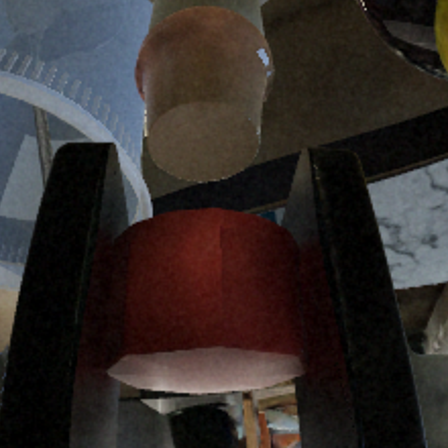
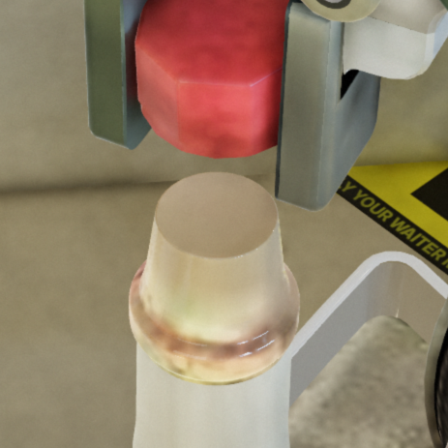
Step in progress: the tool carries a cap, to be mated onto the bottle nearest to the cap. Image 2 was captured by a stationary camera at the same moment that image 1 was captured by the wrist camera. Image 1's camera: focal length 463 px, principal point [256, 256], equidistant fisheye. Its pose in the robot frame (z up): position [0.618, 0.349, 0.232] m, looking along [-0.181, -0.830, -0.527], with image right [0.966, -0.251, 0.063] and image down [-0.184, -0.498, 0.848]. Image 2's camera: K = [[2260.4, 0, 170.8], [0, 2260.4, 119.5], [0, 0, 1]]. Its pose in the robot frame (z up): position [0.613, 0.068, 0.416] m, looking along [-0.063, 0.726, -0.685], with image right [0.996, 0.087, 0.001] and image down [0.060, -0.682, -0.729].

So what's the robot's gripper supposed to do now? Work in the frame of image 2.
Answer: Tilt the cap's tail end 5 degrees away from the viewer, pivoting on its leading end. Shift the cap 1.5 mm toward the viewer. Then slide it straight on.
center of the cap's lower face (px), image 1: [204, 261]
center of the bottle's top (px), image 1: [203, 145]
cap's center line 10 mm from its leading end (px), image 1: [205, 337]
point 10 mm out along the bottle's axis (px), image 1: [202, 193]
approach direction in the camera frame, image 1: [-0.06, -0.85, 0.53]
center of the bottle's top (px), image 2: [216, 214]
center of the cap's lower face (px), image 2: [226, 93]
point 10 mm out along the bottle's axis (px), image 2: [217, 165]
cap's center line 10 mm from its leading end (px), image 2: [225, 43]
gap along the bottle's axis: 22.7 mm
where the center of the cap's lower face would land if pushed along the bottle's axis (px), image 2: [223, 206]
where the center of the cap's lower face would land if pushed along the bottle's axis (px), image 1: [205, 137]
